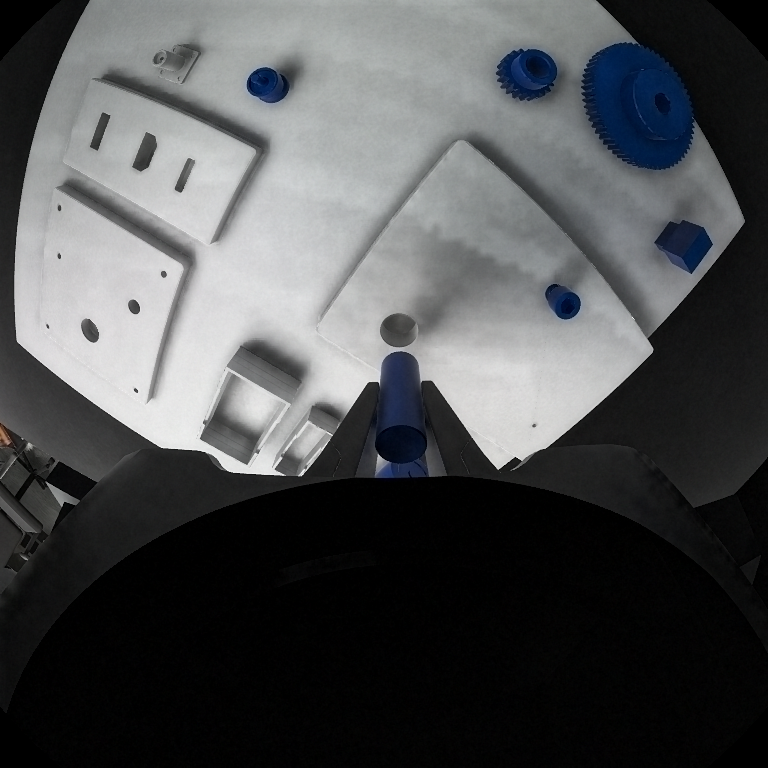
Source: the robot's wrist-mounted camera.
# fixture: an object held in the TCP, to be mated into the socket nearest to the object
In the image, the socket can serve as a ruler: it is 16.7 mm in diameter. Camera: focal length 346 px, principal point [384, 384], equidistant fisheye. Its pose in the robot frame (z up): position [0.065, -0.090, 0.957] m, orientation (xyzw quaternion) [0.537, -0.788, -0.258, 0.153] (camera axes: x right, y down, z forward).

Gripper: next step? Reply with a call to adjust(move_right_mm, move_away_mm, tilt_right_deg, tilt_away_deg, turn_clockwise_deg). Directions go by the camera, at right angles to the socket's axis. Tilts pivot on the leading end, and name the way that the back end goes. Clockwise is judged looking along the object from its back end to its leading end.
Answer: adjust(-0.3, -9.8, 0, 3, 0)
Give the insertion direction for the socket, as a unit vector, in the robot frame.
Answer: [0.00, 0.00, -1.00]
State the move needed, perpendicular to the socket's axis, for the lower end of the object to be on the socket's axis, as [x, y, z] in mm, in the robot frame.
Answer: [9.3, -3.1, 0.0]
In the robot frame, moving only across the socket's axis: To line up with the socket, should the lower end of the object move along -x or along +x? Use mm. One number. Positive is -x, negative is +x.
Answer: -9.3
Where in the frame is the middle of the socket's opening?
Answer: [399, 330]
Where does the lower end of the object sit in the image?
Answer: [400, 367]
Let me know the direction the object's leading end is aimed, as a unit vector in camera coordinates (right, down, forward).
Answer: [0.03, -0.53, 0.85]
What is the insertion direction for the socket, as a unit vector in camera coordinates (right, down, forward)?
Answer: [0.04, -0.57, 0.82]
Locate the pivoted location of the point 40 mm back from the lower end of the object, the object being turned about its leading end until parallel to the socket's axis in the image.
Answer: [400, 432]
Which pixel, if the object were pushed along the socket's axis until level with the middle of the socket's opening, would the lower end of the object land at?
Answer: [399, 350]
